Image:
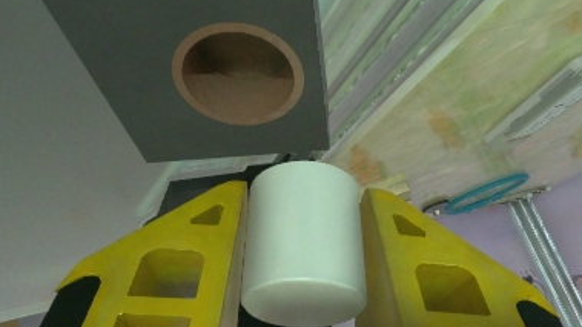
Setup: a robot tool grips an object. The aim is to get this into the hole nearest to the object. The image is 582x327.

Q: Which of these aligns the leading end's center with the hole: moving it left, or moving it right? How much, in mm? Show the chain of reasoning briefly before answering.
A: Leading end at x=303, y=194, hole at x=238, y=79
Gap along the axis ≈ 29.2 mm
Pushed straight in, it lands at x=305, y=102
Its miss has a component of 68.0 px right
Scale that way ≈ 3.93 px/mm
Offset = 68.0 / 3.93 = 17.3 mm
Answer: left, 17.3 mm
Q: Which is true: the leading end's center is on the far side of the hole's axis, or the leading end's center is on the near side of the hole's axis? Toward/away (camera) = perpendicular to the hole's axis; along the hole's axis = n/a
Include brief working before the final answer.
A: Leading end at x=303, y=194, hole at x=238, y=79
Gap along the axis ≈ 29.2 mm
Pushed straight in, it lands at x=305, y=102
Its miss has a component of 17.1 px to the far side
Scale that way ≈ 2.94 px/mm
Offset = 17.1 / 2.94 = 5.8 mm
Answer: far side
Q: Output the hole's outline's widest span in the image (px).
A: 114 px
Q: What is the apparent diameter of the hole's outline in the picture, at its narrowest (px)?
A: 86 px
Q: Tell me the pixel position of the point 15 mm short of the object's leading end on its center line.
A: x=303, y=255
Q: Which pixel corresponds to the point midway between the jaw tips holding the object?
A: x=303, y=198
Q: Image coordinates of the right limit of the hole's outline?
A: x=294, y=84
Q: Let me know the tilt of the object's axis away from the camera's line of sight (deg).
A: 55 degrees
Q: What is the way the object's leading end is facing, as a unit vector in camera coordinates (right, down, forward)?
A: [0.03, -0.81, 0.59]
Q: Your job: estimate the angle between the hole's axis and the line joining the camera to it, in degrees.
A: 42 degrees
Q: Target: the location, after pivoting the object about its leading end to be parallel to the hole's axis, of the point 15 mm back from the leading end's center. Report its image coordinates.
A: x=302, y=255
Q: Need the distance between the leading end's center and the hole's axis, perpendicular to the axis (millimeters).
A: 18.3 mm
